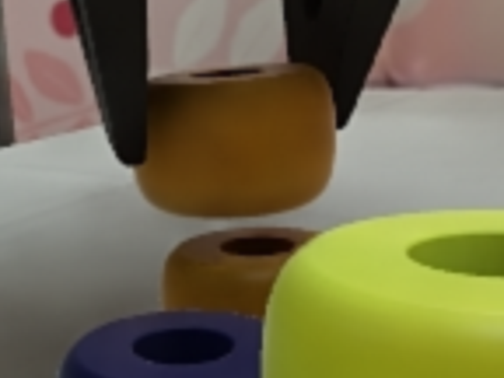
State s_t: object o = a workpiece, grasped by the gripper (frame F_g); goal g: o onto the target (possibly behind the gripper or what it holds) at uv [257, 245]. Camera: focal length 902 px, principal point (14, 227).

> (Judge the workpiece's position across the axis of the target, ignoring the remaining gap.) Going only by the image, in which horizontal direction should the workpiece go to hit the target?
Rightward
